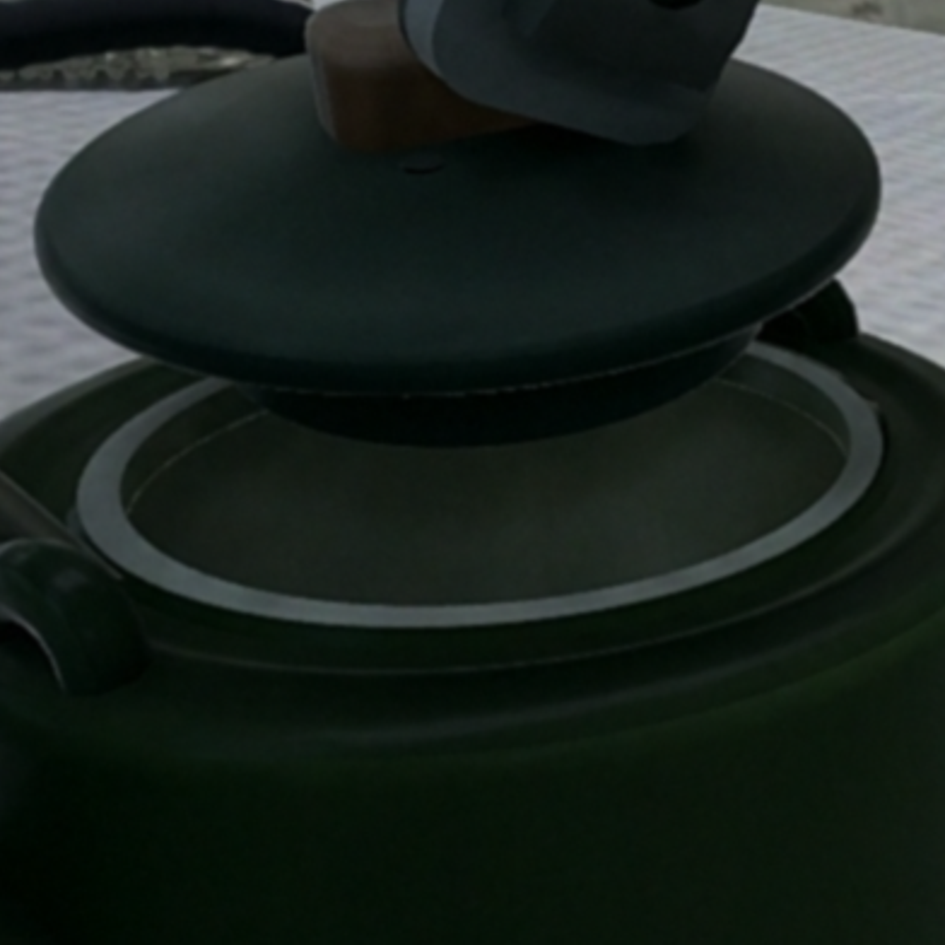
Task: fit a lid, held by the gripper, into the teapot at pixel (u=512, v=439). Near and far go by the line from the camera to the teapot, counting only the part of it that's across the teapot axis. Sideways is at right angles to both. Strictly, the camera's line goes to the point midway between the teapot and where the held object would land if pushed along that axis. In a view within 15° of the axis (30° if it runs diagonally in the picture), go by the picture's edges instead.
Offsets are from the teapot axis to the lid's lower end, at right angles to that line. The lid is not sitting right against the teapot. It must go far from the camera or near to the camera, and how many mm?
Near to the camera, by 8 mm.
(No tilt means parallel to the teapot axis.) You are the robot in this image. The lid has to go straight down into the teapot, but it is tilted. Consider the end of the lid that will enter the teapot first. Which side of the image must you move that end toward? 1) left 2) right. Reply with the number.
1
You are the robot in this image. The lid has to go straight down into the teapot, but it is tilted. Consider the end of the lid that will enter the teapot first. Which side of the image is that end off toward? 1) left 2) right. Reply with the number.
2
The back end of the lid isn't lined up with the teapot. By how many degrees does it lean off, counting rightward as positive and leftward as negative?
-3°
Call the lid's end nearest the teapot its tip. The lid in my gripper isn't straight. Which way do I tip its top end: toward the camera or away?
Away from the camera.
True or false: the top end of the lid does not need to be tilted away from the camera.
False
